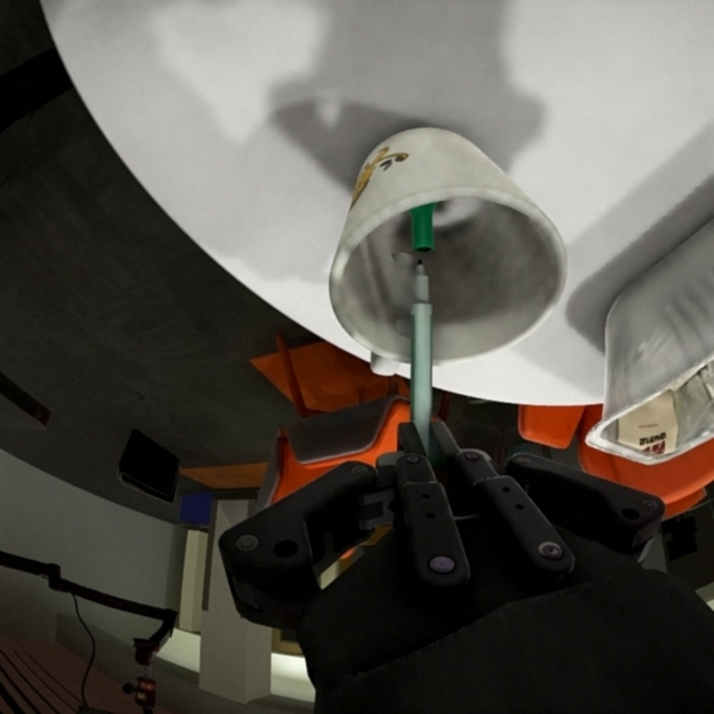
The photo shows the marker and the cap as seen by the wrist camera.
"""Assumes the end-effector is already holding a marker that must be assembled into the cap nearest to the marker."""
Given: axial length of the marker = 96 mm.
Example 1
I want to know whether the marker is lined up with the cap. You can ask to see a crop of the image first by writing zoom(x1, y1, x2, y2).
zoom(380, 220, 490, 330)
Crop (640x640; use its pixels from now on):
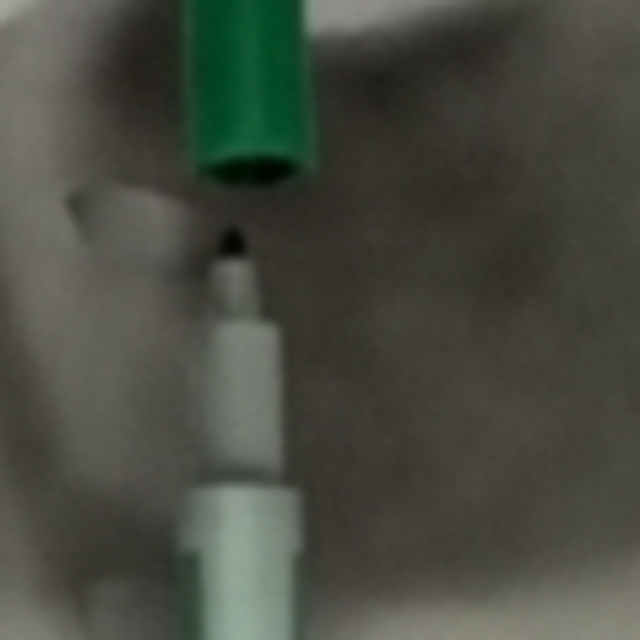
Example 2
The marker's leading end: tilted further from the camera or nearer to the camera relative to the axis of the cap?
nearer
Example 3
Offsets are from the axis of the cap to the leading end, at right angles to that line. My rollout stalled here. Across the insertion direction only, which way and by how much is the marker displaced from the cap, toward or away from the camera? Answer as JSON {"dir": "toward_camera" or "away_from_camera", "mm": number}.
{"dir": "toward_camera", "mm": 3.5}
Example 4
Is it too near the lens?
Yes
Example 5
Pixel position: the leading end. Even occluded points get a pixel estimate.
(232, 226)
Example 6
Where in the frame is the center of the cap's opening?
(252, 170)
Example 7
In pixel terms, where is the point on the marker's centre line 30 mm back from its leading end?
(239, 600)
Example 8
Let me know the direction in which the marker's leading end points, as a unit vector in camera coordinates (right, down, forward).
[0.00, -1.00, -0.03]
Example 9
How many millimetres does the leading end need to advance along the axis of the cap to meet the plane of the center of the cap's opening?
6.0 mm
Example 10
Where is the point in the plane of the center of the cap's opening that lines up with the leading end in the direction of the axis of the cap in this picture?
(229, 156)
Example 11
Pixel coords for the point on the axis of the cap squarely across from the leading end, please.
(256, 239)
